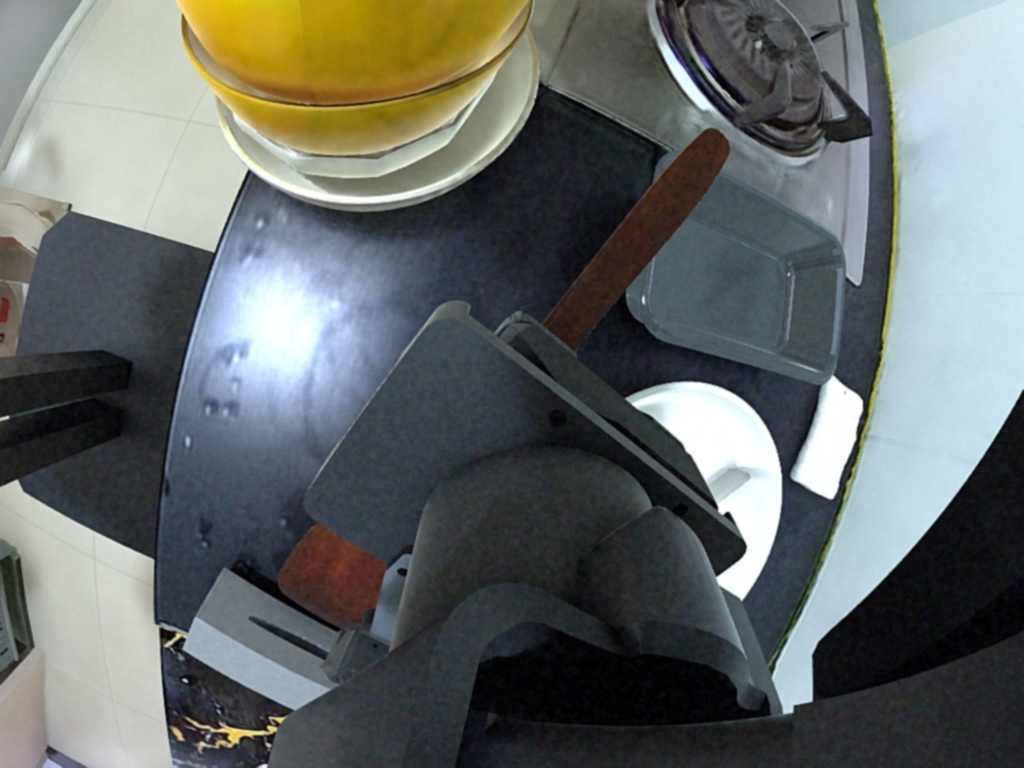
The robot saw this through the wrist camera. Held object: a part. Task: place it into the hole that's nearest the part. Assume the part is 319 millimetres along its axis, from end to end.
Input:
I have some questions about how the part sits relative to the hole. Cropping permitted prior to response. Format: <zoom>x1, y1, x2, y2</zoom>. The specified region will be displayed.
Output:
<zoom>110, 220, 620, 730</zoom>
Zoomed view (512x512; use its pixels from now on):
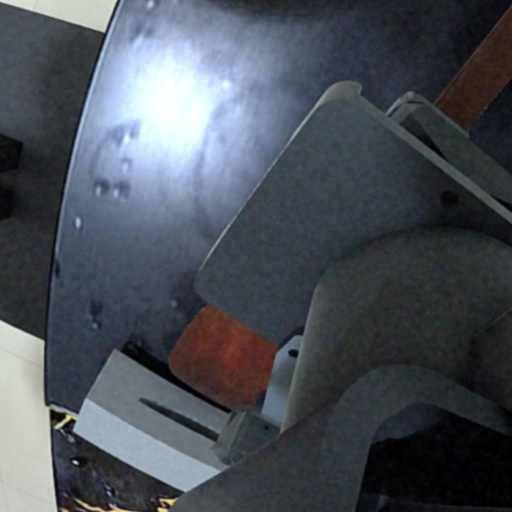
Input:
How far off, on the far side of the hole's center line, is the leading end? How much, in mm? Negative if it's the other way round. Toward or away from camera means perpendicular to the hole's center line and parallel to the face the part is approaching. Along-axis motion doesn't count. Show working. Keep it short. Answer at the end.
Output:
Leading end at [217, 402], hole at [200, 427]
Gap along the axis ≈ 19.1 mm
Pushed straight in, it lands at [204, 416]
Its miss has a component of 11.3 px away from the camera
Scale that way ≈ 1.3 px/mm
Offset = 11.3 / 1.3 = 8.7 mm
Final answer: 8.7
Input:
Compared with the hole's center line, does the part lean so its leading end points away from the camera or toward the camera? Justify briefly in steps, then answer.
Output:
Leading end at [217, 402]
50 mm back along its center line: [259, 351]
If it were straight, that would be at [256, 355]
The difference has a component of 6.0 px away from the camera
At about 1.32 px/mm, that's 6.0 / 1.32 = 4.5 mm
Its tail end leans asin(4.5 / 50) = 5° that way, so its leading end points toward the camera
Final answer: Toward
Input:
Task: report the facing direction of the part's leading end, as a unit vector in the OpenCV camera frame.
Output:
[-0.63, 0.77, 0.14]
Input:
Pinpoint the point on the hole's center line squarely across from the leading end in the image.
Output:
[212, 413]
